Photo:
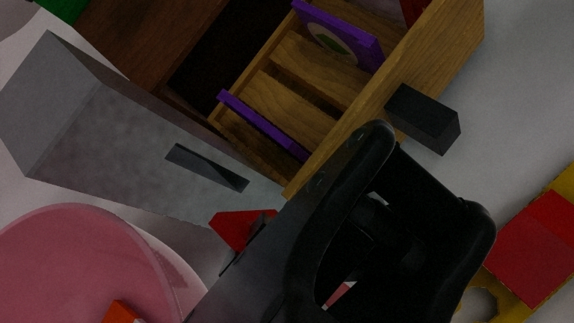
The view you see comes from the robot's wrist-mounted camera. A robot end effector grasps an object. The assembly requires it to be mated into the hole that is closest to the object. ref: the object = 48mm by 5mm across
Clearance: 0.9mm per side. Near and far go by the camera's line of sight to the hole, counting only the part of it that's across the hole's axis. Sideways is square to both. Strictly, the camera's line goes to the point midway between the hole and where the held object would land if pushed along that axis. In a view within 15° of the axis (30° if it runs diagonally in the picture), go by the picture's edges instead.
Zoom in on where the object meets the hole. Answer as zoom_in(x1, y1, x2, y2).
zoom_in(160, 73, 410, 323)
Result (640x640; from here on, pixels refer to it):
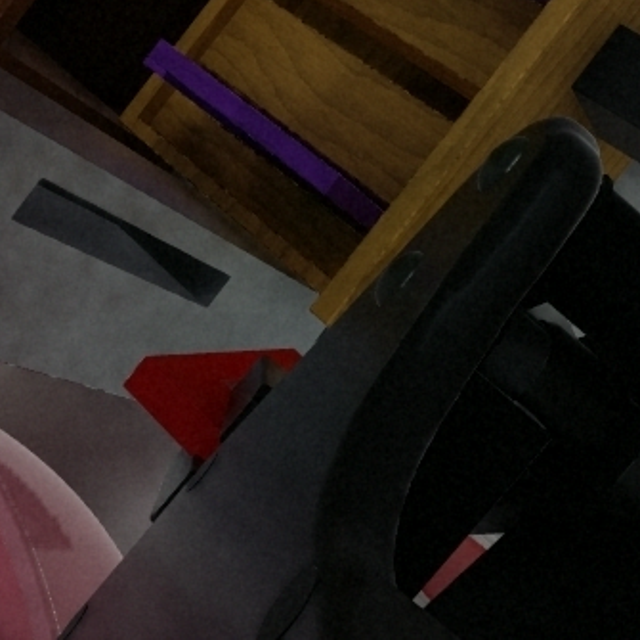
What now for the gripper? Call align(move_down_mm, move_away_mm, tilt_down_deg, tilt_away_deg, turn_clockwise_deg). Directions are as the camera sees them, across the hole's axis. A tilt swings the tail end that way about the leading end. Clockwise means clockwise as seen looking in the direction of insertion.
align(-3.2, -2.7, 0, -13, 7)
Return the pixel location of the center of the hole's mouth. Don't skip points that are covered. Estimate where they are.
(135, 251)
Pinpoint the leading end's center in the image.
(219, 363)
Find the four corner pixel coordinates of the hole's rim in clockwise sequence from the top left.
(41, 177), (231, 276), (207, 308), (9, 219)
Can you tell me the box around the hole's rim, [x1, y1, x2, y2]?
[9, 177, 231, 308]
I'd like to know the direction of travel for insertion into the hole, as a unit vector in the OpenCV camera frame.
[-0.67, -0.53, 0.52]
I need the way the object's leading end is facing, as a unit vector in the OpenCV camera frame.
[-0.71, -0.62, 0.32]
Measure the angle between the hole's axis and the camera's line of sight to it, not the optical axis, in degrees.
52.3 degrees
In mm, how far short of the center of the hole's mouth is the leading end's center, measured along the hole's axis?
22 mm
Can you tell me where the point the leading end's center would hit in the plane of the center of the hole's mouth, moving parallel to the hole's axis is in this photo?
(128, 274)
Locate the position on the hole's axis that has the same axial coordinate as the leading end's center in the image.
(228, 339)
